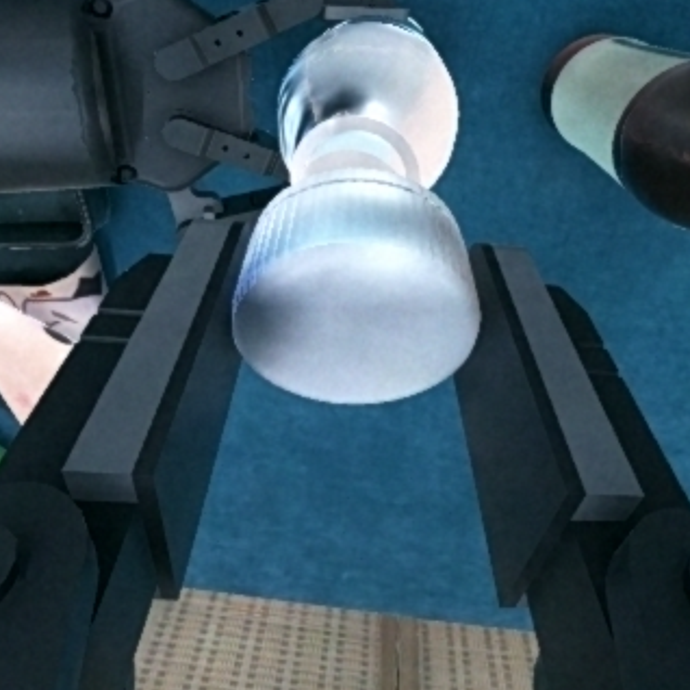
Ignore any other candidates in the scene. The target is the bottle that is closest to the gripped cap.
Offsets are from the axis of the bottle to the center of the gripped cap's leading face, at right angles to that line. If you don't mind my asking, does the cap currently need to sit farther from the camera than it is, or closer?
farther
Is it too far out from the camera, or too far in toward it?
Too far in toward the camera, 5.9 mm.
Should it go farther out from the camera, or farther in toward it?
Farther out from the camera, 5.9 mm.
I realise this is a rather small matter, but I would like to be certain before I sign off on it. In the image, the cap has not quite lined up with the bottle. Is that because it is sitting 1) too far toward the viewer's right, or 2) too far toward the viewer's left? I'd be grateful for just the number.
1
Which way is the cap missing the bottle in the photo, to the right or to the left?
It's missing it to the right.
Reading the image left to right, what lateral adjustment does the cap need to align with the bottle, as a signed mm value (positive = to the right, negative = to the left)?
-3.0 mm
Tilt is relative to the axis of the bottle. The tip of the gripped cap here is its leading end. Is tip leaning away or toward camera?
toward
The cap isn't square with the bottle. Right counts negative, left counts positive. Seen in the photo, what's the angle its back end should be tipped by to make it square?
5.4°
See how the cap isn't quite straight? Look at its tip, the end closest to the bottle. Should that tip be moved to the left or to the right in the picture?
Right
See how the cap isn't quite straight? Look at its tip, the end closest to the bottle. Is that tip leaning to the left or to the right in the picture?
Left
